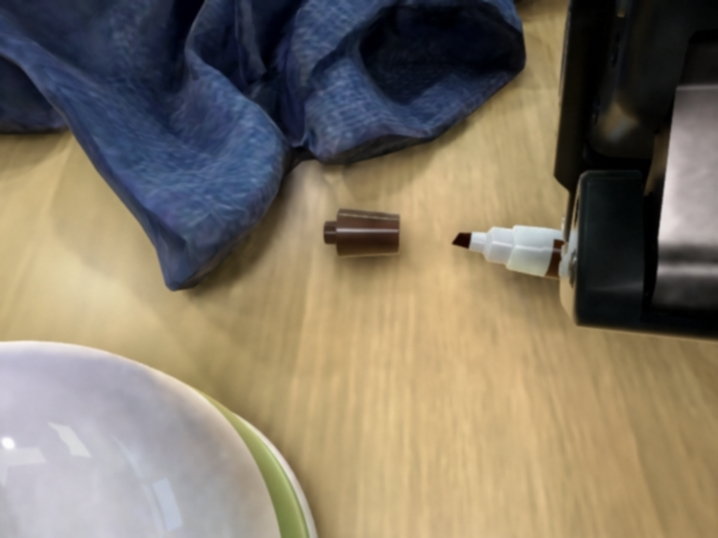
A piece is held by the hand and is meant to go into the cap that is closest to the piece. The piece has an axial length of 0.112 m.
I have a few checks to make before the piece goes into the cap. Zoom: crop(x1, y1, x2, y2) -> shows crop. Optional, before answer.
crop(390, 170, 570, 350)
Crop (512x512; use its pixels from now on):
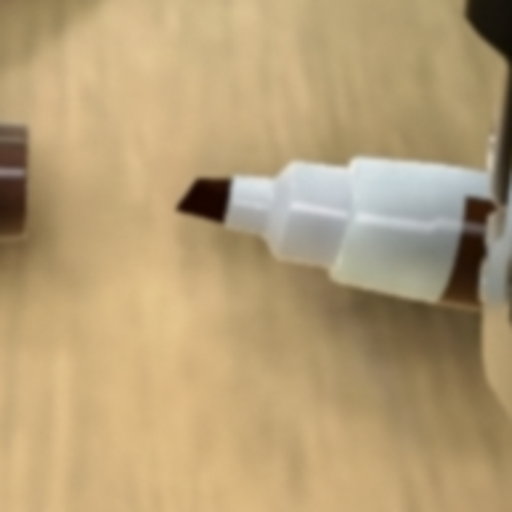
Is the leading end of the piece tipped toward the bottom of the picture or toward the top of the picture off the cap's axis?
up
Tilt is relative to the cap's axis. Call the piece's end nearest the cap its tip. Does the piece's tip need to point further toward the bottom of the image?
Yes
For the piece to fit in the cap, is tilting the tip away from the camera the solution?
No
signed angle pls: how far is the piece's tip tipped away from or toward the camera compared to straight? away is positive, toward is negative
+7°
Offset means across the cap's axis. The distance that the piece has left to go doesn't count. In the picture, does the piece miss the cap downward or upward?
It misses downward in the picture.
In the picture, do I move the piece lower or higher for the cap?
Move it higher in the picture.
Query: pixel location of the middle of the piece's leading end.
[177, 196]
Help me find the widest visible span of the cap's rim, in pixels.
104 px
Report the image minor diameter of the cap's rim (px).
1 px
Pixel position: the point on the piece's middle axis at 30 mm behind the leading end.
[419, 234]
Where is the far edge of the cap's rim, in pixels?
[27, 181]
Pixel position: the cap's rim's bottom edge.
[25, 233]
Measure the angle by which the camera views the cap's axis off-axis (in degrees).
90°
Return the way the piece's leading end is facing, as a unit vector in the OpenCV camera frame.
[-0.97, -0.17, 0.19]
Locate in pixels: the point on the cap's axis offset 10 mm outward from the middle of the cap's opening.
[102, 182]
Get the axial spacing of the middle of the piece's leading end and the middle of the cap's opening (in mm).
19.5 mm
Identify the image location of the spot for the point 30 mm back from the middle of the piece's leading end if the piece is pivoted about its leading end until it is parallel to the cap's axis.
[416, 201]
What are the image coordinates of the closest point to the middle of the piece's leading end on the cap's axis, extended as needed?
[173, 184]
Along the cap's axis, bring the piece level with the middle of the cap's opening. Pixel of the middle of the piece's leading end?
[26, 193]
